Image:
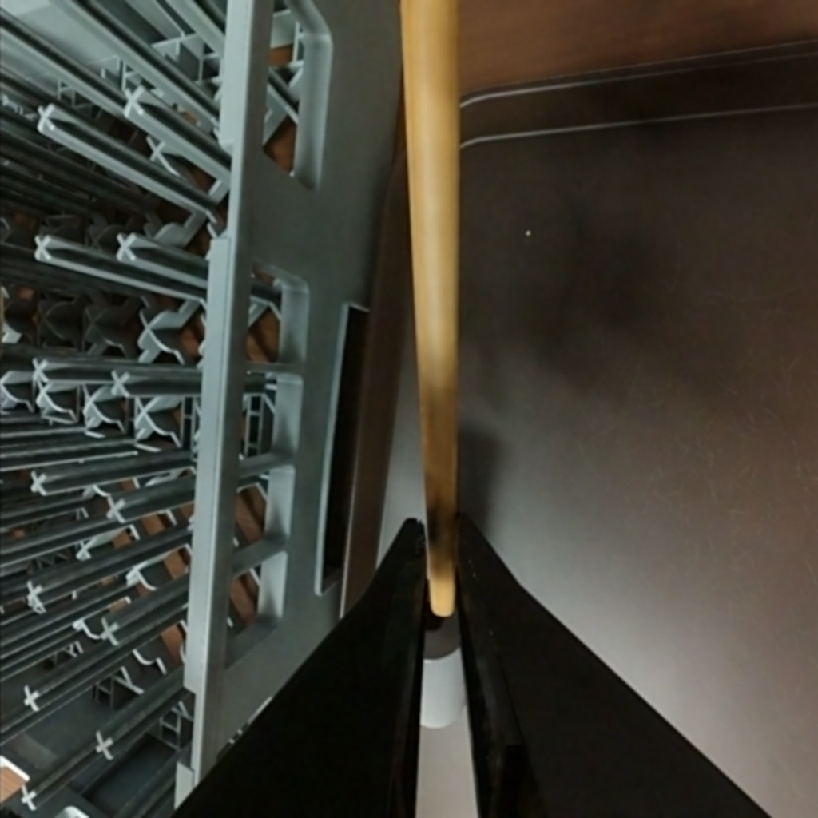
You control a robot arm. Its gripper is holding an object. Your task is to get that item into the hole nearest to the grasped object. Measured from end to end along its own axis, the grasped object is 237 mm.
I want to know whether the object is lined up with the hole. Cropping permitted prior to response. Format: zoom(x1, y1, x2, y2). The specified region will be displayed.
zoom(370, 520, 510, 660)
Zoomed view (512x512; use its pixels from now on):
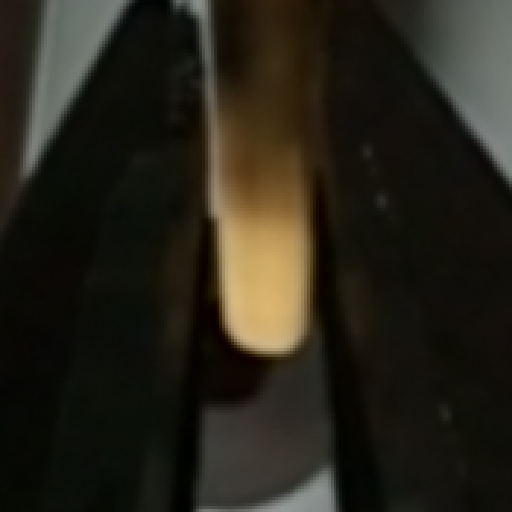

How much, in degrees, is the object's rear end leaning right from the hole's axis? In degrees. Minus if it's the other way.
0

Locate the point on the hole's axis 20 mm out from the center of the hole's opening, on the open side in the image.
(207, 220)

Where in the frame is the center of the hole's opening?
(216, 352)

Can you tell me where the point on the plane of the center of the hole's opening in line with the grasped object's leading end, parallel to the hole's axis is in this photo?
(269, 383)

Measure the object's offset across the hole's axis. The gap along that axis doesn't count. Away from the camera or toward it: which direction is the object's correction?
Away from the camera.

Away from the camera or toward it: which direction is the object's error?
Toward the camera.

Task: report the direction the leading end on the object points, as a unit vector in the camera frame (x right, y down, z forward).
[0.06, 0.84, 0.54]

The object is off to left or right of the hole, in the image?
Right

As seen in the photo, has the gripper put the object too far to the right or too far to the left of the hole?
It has put it too far to the right.

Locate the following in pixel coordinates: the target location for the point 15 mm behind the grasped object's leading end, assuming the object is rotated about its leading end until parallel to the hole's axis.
(263, 209)

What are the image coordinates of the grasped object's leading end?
(267, 316)

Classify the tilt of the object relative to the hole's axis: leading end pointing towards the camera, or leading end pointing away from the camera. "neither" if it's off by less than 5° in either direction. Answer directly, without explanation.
neither
